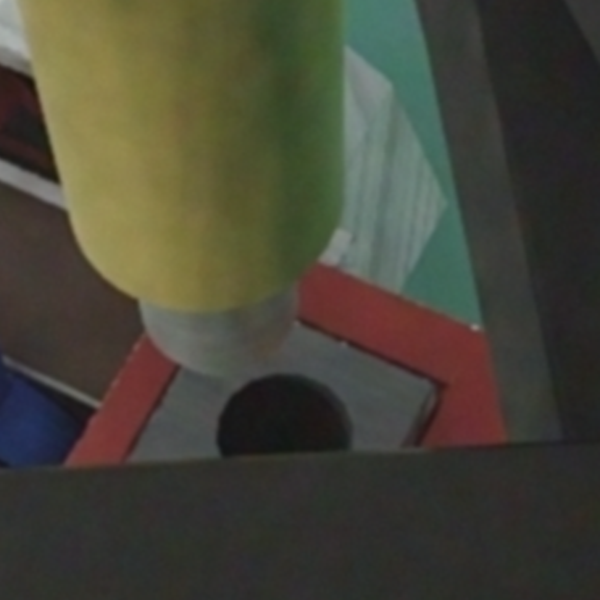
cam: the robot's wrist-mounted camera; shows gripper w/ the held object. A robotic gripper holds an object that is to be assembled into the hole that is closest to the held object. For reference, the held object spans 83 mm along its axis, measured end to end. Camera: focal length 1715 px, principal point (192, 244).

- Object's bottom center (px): (221, 318)
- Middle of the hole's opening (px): (284, 434)
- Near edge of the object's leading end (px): (226, 381)
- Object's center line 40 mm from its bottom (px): (188, 47)
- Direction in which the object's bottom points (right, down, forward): [0.07, 0.51, 0.85]
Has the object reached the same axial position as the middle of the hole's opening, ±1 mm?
No
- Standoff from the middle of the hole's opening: 33.1 mm
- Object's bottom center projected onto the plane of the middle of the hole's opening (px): (238, 462)
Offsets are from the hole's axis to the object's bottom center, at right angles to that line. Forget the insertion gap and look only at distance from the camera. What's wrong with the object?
Too close to the camera.
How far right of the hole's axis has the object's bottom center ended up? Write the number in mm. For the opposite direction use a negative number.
-5.1
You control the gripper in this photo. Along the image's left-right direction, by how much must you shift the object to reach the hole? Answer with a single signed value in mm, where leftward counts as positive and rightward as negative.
-5.1 mm
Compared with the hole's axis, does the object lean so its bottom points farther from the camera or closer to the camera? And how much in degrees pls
Closer, 1 degree
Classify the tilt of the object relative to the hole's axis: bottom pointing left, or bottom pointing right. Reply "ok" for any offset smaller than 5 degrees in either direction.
ok
